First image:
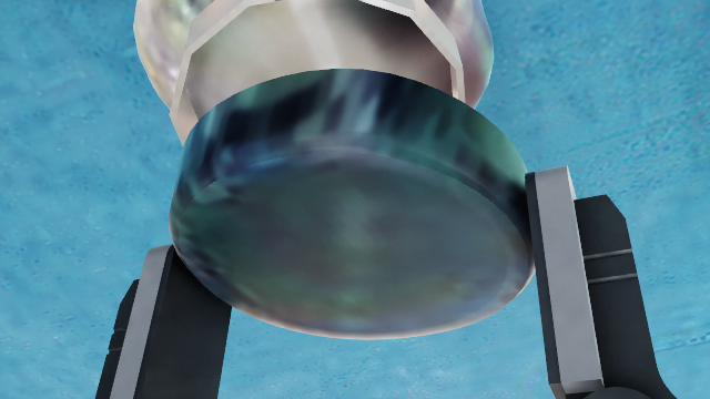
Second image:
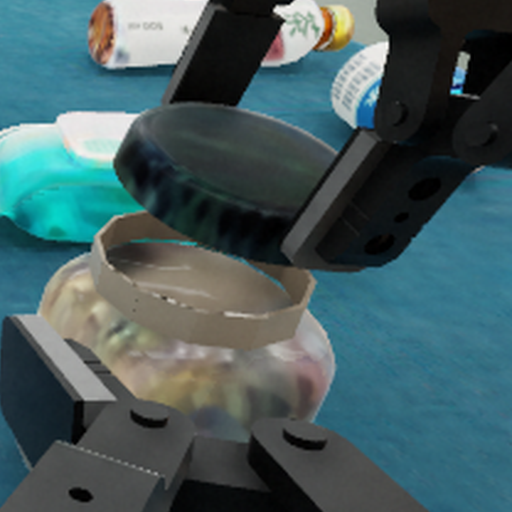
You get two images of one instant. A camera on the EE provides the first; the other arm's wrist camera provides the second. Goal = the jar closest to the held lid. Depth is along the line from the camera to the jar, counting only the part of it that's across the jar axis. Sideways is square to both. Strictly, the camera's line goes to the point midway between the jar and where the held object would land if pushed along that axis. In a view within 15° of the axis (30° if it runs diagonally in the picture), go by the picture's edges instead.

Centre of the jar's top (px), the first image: (321, 123)
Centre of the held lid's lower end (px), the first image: (357, 198)
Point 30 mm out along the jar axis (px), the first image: (323, 227)
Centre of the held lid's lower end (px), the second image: (225, 193)
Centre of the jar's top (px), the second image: (199, 257)
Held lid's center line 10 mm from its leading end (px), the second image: (242, 165)
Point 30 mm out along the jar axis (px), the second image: (226, 169)
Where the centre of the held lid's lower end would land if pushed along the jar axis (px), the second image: (208, 248)
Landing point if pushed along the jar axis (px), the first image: (353, 133)
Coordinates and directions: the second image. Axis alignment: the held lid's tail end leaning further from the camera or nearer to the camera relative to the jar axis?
Nearer
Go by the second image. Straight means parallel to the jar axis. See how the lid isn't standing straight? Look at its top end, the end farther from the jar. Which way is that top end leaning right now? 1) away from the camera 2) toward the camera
2
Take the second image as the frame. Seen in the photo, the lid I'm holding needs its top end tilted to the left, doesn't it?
Yes
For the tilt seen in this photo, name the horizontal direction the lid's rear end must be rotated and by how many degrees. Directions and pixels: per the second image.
Left, 12°
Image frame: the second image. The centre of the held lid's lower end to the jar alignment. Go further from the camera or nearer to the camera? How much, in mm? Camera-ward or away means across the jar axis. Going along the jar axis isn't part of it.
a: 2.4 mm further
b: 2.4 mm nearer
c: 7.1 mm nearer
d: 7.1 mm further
c
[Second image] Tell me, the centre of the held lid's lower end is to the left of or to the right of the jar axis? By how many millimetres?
1.5 mm right
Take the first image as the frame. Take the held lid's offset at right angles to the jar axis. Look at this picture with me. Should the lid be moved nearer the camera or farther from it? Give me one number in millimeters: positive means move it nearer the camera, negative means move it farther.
+3.1 mm
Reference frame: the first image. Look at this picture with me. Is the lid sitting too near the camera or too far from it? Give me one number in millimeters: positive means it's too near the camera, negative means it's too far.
-3.1 mm
